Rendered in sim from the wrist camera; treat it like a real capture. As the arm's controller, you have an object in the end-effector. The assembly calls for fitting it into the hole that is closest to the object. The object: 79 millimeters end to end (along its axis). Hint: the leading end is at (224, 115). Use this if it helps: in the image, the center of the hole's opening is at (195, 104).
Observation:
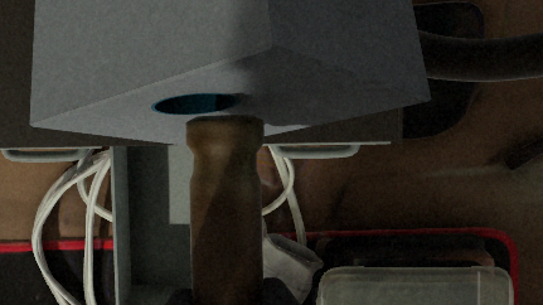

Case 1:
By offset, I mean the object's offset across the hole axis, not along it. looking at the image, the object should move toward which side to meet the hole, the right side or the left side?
the left side
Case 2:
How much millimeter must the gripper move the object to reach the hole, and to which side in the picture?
5.3 mm to the left
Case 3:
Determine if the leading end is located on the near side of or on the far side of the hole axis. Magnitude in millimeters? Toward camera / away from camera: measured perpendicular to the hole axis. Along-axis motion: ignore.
2.3 mm to the near side
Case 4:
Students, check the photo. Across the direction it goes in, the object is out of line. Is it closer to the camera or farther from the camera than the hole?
Closer
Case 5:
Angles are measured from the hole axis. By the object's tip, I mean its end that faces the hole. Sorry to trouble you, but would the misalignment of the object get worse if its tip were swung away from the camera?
No
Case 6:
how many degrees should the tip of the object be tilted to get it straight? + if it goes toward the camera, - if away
-10.8°
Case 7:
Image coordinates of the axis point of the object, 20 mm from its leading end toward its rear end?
(230, 226)
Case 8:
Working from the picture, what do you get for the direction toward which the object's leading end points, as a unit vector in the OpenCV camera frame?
[-0.05, -0.98, 0.17]
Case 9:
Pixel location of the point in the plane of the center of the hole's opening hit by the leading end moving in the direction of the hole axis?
(223, 100)
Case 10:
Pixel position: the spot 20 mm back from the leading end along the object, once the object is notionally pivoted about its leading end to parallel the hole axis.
(232, 227)
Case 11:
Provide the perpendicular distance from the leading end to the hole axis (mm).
5.8
